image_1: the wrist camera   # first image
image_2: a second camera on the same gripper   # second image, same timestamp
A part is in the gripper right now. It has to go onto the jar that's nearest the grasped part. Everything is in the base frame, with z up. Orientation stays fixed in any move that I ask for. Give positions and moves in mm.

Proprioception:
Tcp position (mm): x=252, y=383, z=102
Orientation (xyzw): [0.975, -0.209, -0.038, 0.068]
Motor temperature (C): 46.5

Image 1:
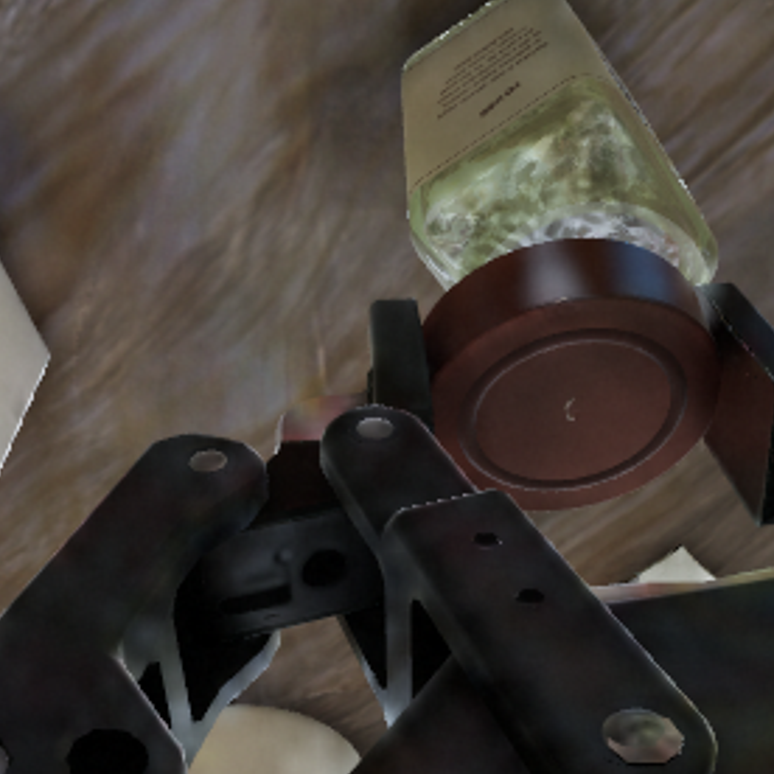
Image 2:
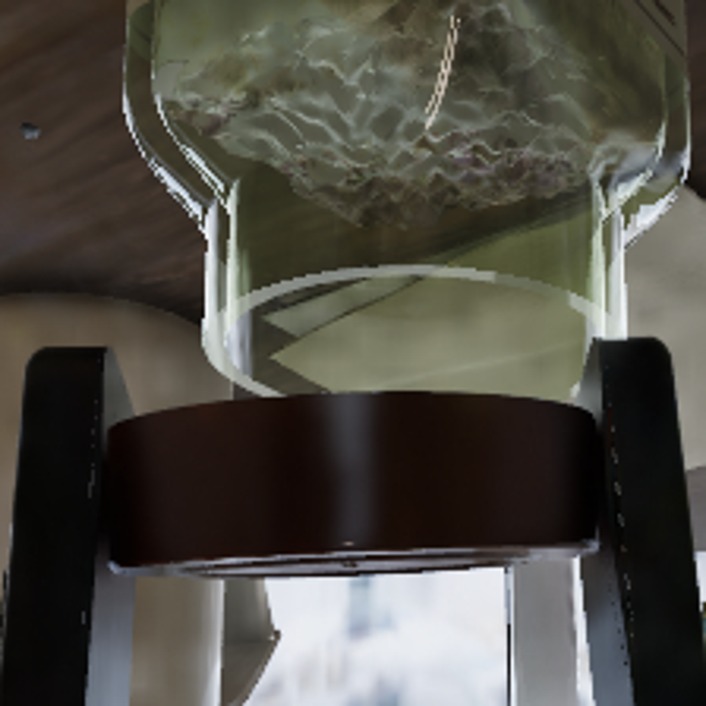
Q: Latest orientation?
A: [0.975, -0.209, -0.038, 0.068]
